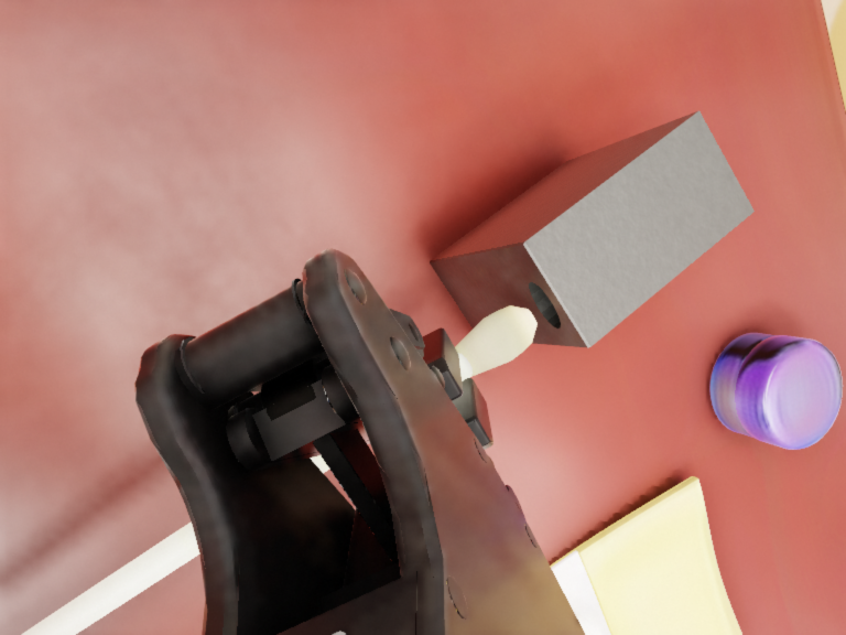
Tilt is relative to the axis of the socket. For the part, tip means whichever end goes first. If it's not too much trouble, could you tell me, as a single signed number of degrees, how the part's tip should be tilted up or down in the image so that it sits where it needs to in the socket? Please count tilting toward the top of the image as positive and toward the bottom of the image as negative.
+5°
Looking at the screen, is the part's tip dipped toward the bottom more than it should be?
Yes
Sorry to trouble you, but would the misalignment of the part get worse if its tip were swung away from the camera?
No
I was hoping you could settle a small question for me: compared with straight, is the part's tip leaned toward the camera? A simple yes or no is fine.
Yes
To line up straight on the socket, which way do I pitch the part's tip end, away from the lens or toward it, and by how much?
Away from the lens, 9°
